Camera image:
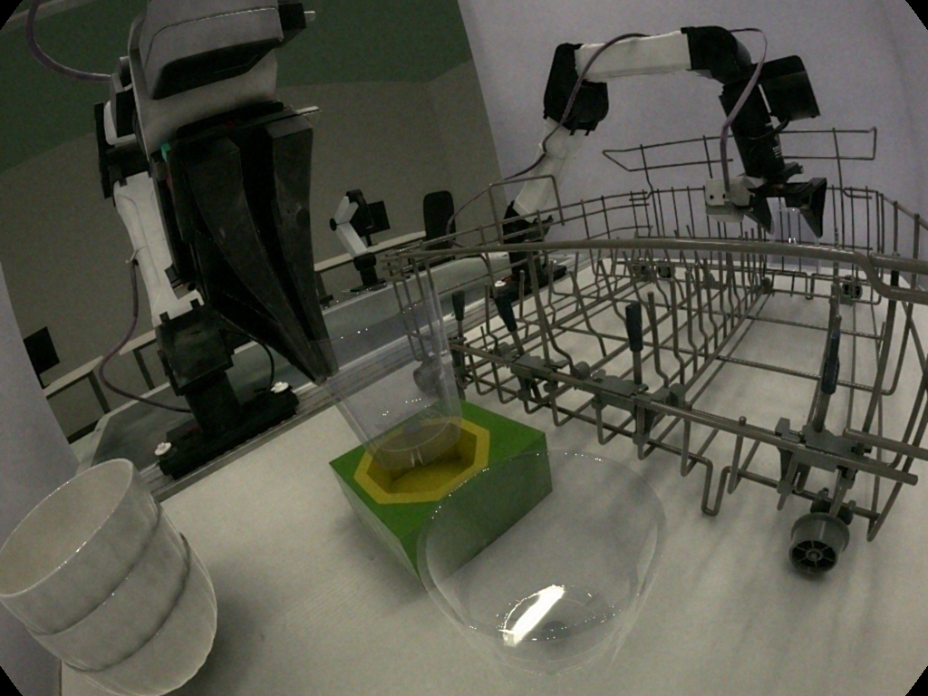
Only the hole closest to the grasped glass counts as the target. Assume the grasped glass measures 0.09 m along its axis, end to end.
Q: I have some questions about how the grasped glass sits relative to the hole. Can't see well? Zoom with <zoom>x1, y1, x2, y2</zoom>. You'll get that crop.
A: <zoom>240, 270, 540, 570</zoom>
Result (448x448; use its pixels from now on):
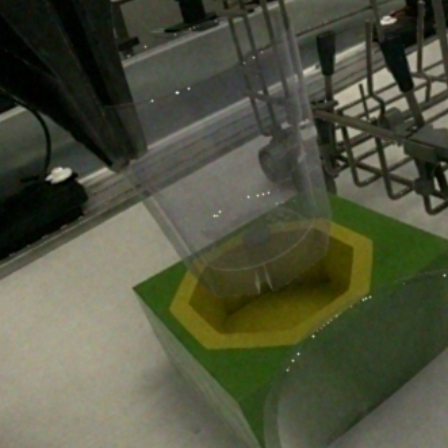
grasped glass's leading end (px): (261, 245)
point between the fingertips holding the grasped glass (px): (135, 150)
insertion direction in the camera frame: [0.22, 0.91, 0.36]
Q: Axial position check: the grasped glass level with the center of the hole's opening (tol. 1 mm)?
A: no
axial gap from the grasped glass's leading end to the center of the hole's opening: 9 mm
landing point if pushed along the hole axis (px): (266, 262)
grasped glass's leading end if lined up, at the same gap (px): (265, 259)
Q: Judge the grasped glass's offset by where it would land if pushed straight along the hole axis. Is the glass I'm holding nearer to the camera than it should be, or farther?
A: It's farther than it should be.
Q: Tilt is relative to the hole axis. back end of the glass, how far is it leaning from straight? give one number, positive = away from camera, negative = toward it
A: -3°
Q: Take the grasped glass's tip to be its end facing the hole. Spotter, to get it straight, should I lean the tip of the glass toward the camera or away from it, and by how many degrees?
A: Toward the camera, 3°
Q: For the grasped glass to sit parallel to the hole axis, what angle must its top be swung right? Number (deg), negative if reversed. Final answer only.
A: 4
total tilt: 5 deg
